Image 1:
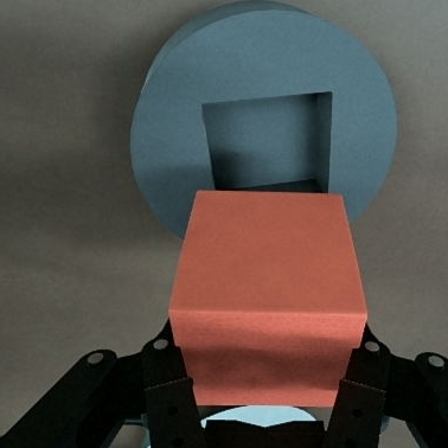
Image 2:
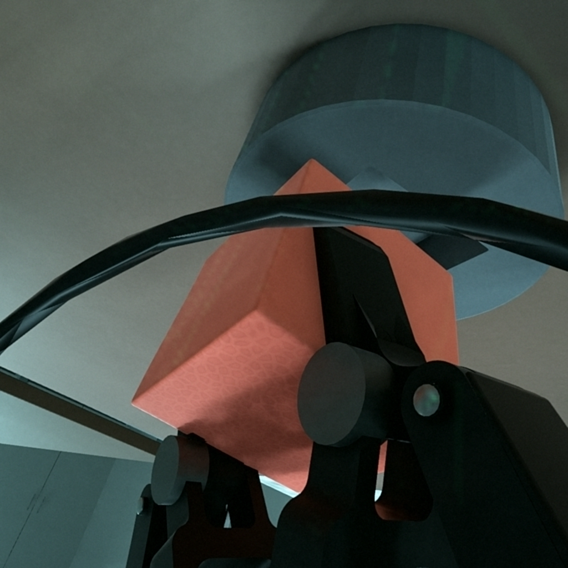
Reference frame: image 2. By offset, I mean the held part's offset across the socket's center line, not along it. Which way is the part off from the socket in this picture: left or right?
left

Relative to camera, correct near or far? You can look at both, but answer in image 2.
Far

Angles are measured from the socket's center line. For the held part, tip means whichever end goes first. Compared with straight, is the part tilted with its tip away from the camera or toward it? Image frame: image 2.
It's tilted with its tip away from the camera.

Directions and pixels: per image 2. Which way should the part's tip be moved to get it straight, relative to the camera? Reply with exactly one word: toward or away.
toward

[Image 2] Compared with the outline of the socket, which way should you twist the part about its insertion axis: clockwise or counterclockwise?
Twist it counterclockwise.
